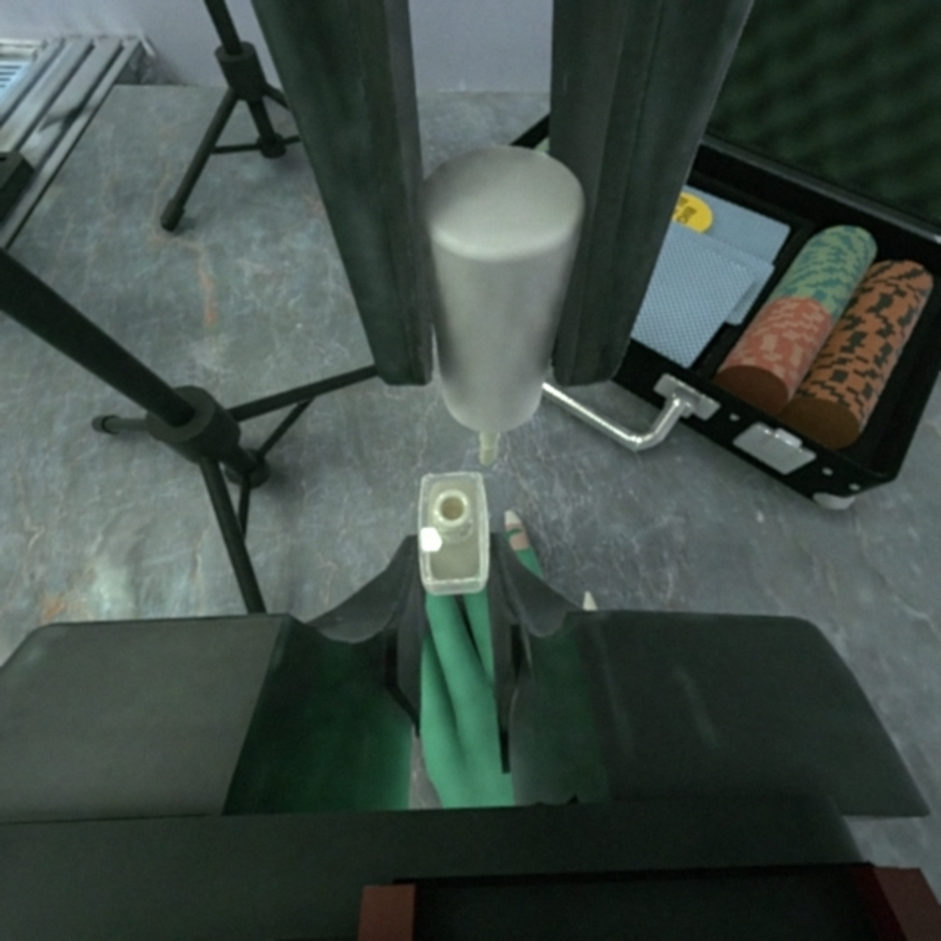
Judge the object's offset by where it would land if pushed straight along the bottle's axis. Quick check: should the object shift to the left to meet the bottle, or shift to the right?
It should shift to the left.
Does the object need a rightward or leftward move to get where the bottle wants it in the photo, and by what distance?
Leftward, 9 mm
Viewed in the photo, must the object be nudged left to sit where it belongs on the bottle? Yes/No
Yes
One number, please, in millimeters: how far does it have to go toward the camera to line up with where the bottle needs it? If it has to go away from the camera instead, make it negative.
+2 mm
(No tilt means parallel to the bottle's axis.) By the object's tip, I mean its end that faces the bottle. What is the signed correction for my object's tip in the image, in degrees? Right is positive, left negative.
-1.6°
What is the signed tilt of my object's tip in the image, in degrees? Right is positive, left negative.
1.6°
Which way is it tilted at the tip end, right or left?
right
